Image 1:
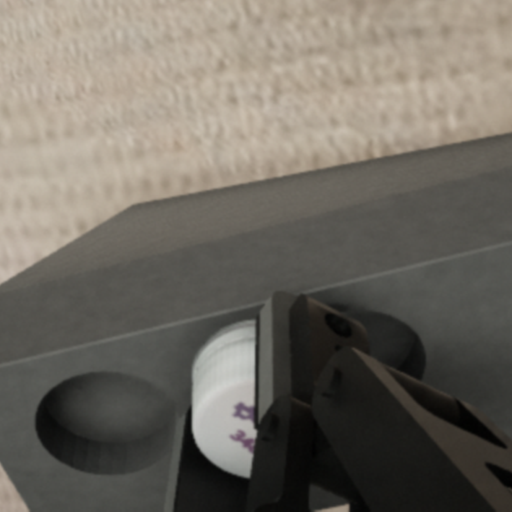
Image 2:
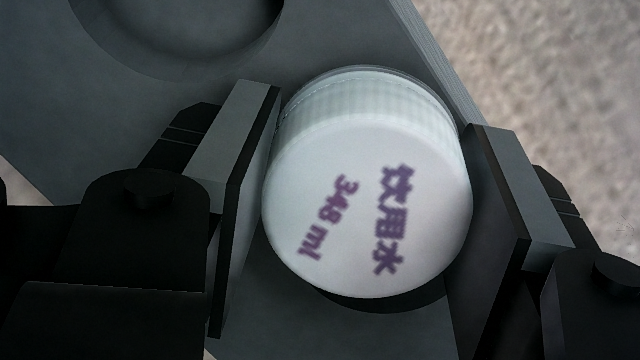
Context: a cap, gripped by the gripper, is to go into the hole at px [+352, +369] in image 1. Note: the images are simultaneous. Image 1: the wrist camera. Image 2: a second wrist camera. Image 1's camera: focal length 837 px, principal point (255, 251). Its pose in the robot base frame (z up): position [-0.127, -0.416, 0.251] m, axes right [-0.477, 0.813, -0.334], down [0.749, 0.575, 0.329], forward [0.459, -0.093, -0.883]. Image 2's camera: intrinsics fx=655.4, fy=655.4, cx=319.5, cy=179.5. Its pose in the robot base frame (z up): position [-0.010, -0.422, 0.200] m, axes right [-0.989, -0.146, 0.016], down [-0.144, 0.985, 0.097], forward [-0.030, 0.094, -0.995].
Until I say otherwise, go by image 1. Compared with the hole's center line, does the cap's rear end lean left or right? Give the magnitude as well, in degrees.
Left, 4°
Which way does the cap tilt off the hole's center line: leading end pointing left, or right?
Right
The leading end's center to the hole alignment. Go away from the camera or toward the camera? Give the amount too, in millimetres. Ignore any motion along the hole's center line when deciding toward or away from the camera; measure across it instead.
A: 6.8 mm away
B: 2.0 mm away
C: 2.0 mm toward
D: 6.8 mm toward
A
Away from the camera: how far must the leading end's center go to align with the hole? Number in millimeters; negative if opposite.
6.8
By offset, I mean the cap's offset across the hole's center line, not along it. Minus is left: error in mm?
-20.8 mm
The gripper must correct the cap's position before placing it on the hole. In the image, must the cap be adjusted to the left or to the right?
To the right
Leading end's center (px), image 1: (261, 373)
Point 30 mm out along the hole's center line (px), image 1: (375, 467)
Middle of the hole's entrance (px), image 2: (383, 245)
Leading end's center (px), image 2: (364, 155)
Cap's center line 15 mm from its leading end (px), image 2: (362, 200)
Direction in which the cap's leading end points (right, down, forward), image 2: [0.07, -0.47, 0.88]
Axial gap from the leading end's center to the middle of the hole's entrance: 3.9 mm
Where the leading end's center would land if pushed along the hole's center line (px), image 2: (364, 144)
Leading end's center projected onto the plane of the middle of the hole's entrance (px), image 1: (260, 362)
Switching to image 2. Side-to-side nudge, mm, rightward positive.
2.9 mm
